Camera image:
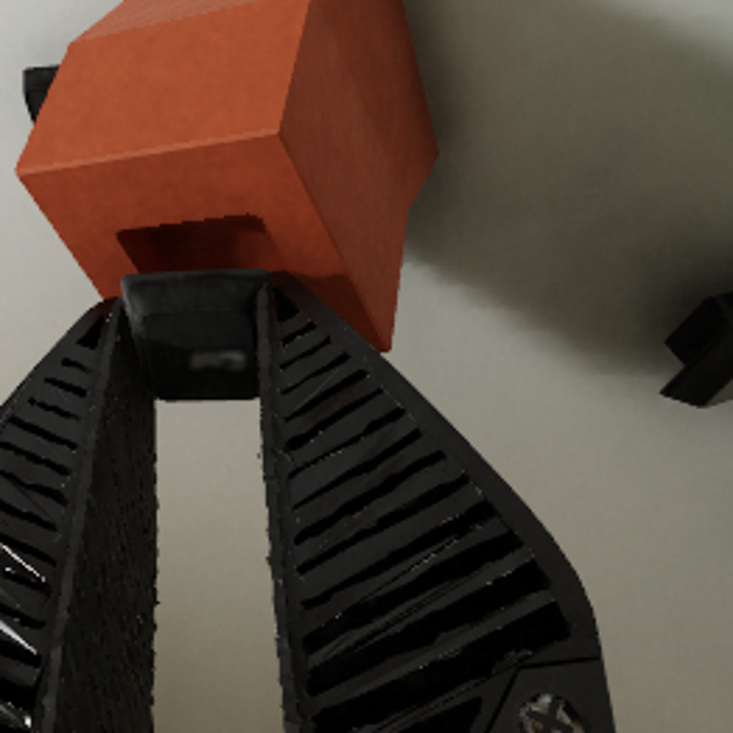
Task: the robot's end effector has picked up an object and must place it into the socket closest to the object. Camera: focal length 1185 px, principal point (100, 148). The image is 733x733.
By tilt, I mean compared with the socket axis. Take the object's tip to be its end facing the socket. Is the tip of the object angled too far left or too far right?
Too far left
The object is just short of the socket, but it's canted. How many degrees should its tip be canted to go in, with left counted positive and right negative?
-5°
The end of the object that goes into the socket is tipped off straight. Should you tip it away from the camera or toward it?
toward
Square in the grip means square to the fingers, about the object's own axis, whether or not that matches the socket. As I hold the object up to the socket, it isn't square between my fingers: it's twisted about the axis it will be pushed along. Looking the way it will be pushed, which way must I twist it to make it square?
Counterclockwise
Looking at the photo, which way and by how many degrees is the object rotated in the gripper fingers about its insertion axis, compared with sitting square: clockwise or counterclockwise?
clockwise, 9°
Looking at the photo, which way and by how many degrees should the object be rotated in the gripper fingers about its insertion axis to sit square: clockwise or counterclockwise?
counterclockwise, 9°
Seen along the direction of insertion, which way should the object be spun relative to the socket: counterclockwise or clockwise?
It should be spun counterclockwise.
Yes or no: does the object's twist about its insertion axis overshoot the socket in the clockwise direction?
Yes
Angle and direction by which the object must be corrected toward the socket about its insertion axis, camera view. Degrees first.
14° counterclockwise
